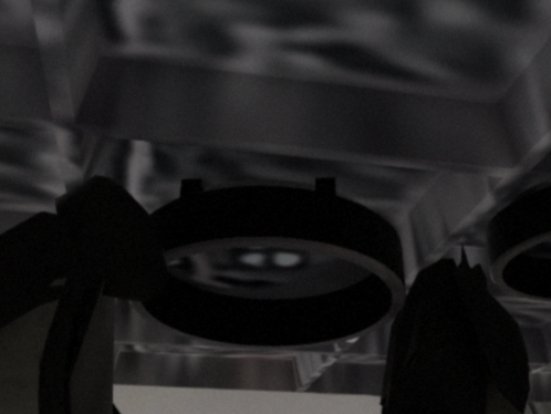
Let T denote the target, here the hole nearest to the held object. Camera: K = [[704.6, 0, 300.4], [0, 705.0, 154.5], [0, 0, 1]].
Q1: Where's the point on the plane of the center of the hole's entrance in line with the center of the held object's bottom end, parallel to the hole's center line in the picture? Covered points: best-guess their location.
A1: (269, 222)
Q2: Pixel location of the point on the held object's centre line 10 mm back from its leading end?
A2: (266, 292)
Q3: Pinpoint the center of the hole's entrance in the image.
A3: (271, 228)
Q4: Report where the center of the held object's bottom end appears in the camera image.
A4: (268, 240)
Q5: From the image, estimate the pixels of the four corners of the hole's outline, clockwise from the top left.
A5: (75, 133), (504, 177), (395, 288), (94, 267)
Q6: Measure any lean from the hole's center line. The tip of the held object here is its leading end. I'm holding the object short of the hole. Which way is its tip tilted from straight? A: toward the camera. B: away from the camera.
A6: B
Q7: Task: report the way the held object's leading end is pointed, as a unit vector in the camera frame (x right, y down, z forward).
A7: [0.00, -0.83, 0.56]
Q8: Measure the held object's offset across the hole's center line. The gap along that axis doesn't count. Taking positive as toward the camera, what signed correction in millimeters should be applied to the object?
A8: -2.7 mm
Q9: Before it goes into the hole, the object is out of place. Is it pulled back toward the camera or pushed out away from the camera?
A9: Pulled back
